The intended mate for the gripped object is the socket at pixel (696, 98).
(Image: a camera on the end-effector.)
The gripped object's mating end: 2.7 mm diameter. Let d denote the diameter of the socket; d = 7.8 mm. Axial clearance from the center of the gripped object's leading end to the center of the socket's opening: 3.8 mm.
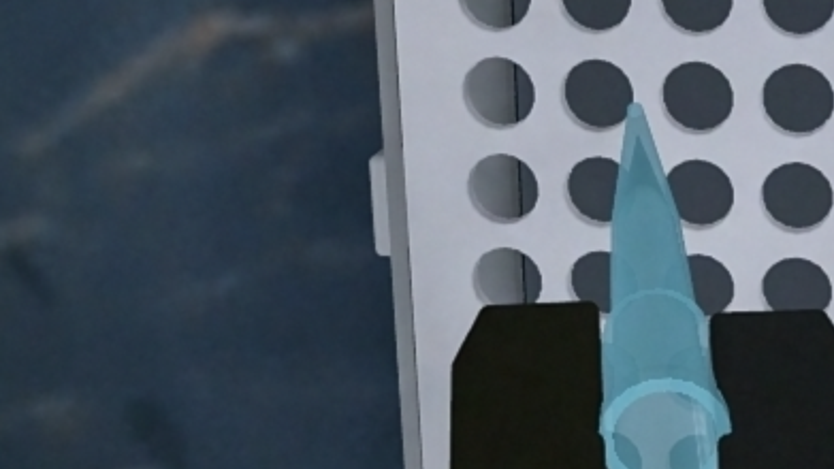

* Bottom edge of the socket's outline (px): [696, 134]

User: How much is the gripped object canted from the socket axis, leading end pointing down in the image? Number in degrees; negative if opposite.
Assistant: -6
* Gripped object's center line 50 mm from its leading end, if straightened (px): [523, 255]
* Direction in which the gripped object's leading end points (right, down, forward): [-0.08, -0.42, 0.90]
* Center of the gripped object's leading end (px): [635, 109]
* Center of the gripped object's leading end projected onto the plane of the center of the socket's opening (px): [641, 101]

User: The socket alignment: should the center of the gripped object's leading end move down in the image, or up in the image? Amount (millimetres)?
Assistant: Up, 0.5 mm

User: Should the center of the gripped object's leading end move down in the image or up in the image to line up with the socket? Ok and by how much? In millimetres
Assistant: Up, 0.5 mm
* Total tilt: 13°
